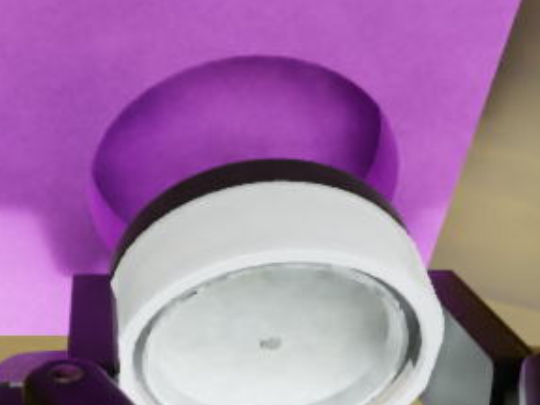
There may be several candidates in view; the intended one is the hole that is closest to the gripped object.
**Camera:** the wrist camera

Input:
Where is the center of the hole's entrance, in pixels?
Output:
(242, 189)

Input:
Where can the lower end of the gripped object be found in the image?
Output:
(256, 272)

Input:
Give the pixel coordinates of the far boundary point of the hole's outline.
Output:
(264, 294)

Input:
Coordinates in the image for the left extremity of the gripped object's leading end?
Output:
(112, 299)

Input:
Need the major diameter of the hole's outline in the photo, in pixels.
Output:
313

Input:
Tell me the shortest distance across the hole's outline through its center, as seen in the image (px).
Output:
239

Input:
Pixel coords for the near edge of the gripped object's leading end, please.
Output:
(232, 159)

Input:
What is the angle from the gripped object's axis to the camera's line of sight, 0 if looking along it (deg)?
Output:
47

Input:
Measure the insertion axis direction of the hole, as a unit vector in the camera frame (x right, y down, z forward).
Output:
[-0.01, -0.62, 0.79]

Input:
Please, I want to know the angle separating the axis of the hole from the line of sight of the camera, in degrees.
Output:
40

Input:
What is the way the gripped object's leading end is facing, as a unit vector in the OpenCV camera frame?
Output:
[-0.02, -0.64, 0.77]

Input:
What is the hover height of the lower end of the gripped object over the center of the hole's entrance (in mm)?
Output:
12

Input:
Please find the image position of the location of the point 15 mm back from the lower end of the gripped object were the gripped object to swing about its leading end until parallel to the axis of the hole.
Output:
(268, 329)

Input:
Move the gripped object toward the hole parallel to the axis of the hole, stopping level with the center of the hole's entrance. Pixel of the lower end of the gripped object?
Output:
(248, 232)

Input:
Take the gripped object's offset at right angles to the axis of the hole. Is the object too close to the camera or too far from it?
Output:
Too far

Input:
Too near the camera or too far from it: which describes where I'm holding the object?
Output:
Too far from it.

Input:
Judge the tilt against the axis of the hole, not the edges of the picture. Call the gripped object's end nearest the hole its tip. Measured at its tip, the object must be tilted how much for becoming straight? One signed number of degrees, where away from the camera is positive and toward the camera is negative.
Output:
+2°

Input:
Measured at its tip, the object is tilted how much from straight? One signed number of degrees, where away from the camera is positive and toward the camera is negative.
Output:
-2°
